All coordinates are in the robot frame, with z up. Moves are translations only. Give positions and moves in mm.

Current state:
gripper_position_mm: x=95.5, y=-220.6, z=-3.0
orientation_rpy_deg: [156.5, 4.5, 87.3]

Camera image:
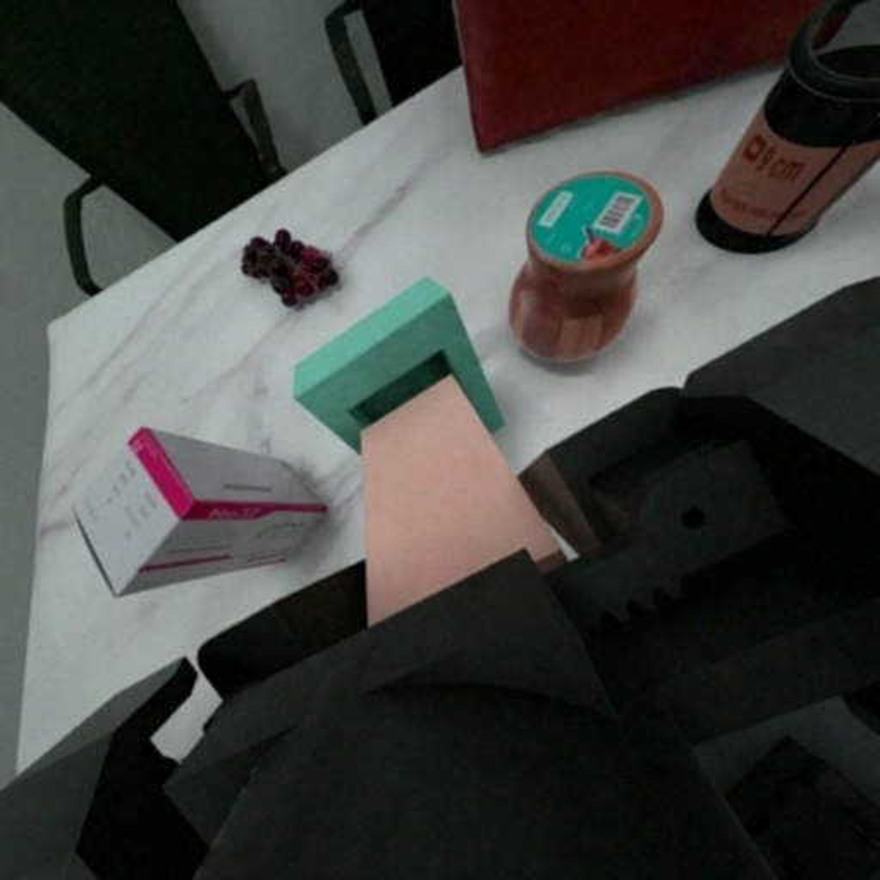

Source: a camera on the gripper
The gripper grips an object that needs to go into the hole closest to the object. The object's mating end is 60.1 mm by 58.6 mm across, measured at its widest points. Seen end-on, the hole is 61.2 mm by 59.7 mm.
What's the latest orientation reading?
[156.5, 4.5, 87.3]
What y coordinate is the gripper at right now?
-220.6 mm
